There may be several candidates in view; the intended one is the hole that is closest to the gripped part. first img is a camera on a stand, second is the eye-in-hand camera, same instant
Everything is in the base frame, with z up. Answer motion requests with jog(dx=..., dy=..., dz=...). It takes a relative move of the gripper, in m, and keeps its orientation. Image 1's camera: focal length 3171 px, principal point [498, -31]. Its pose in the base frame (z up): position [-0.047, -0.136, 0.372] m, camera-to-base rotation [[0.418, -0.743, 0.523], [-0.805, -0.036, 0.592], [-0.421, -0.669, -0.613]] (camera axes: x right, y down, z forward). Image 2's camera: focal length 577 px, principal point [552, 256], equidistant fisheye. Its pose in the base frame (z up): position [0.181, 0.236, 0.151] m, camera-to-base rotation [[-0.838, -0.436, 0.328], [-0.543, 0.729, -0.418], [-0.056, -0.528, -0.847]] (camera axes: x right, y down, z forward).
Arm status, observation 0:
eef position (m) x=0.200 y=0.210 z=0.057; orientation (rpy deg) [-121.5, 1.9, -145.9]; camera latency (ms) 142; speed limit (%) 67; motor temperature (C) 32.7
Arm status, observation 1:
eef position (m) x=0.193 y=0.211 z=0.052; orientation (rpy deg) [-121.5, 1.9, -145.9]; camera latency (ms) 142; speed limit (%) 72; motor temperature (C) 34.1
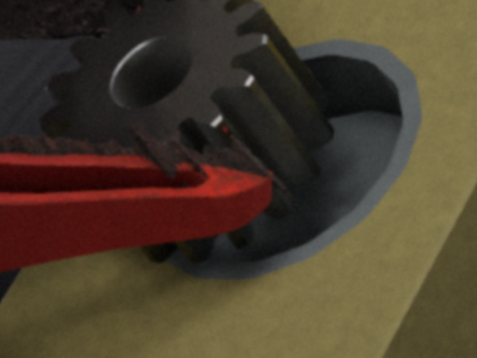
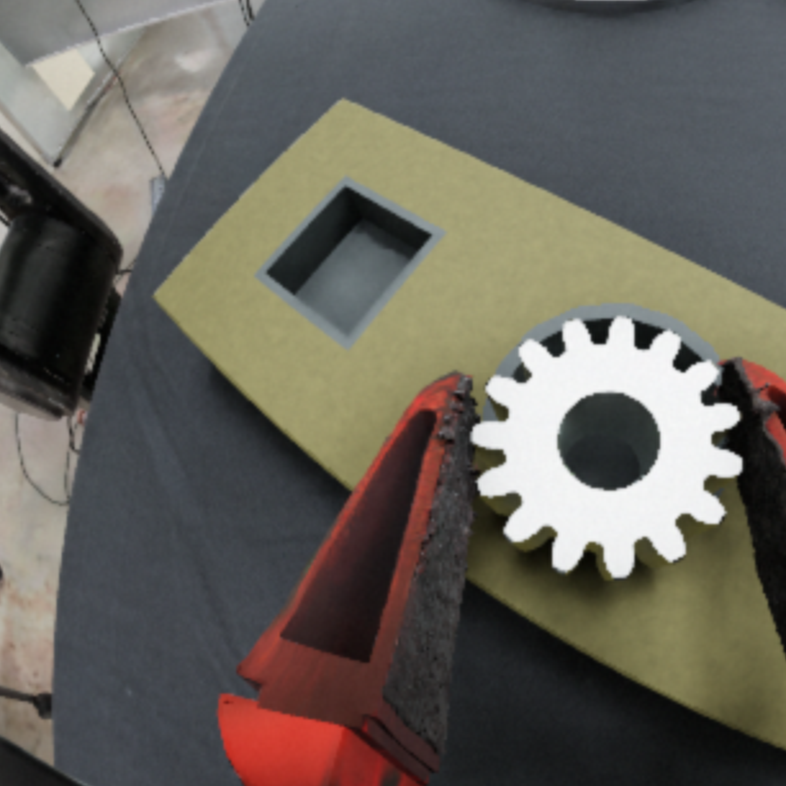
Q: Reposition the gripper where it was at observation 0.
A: jog(dx=0.007, dy=-0.001, dz=0.005)
